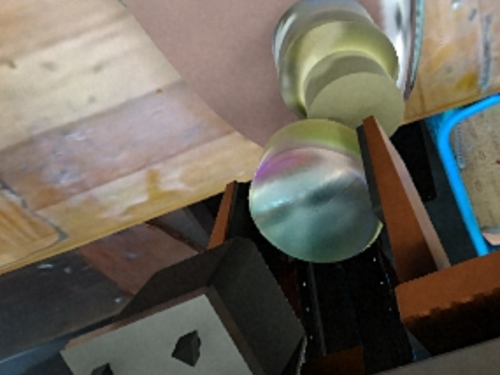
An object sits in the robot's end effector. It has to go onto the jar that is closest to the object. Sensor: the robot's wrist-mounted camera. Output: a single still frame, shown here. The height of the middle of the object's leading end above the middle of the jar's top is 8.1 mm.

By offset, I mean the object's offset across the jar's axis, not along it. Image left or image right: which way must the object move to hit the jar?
Image right
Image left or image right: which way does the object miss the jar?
Image left
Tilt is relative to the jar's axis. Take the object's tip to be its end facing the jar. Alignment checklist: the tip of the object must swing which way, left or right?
left
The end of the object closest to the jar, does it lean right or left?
It leans right.
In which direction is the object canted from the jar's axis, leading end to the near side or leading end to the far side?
Far side
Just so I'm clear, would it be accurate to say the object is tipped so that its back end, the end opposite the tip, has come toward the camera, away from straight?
Yes
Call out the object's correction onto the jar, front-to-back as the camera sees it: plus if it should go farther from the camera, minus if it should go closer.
-16 mm
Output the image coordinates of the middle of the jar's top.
(357, 115)
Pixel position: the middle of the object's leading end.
(320, 174)
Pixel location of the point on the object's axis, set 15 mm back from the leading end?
(317, 198)
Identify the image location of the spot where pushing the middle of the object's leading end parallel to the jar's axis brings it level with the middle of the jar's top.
(317, 160)
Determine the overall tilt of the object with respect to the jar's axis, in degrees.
16
